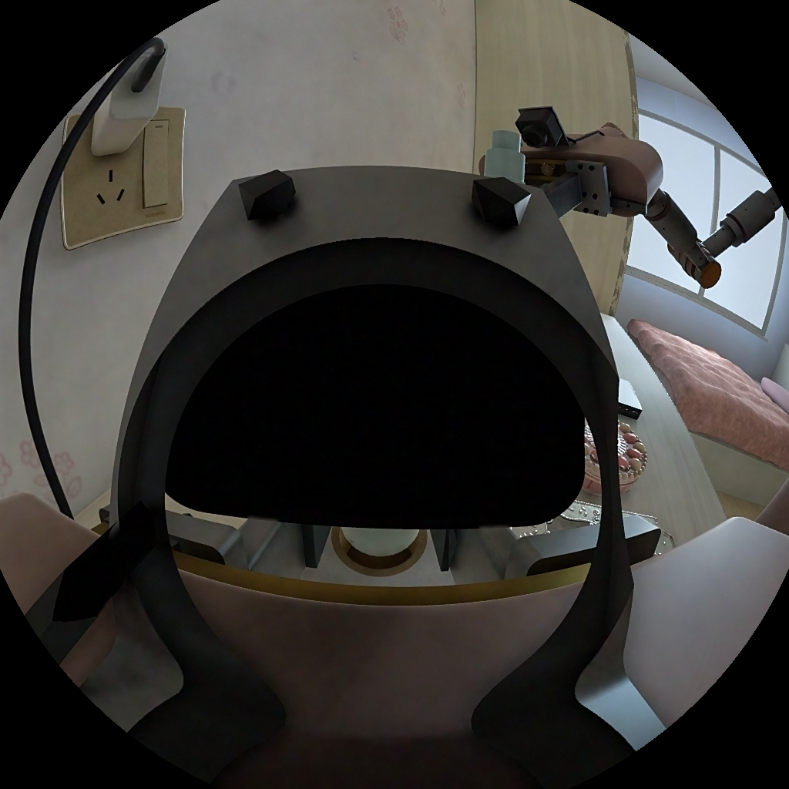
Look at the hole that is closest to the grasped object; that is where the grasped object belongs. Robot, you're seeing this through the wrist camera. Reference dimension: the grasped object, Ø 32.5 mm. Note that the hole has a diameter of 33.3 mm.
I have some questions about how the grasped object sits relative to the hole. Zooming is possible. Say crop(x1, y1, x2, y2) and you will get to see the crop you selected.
crop(290, 460, 430, 600)
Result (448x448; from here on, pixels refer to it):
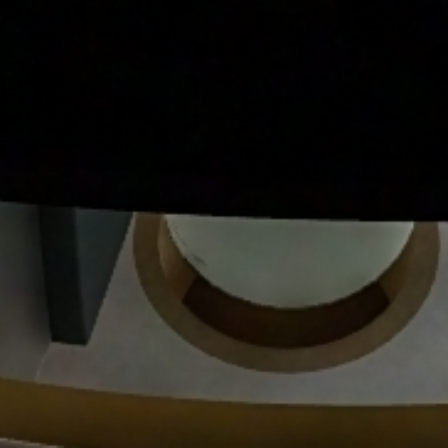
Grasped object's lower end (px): (290, 192)
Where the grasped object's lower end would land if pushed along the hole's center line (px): (289, 215)
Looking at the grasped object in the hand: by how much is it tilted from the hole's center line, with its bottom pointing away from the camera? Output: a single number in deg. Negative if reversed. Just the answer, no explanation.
+10.8
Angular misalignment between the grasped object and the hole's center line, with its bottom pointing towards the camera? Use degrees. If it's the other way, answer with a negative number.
-10.8
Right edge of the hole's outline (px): (414, 234)
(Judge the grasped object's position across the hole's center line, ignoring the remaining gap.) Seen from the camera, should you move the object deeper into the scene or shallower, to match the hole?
Shallower
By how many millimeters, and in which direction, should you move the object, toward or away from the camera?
3.2 mm toward the camera
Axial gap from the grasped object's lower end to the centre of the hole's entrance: 5.8 mm
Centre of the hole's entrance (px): (286, 235)
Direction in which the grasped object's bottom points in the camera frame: [-0.05, 0.73, 0.69]
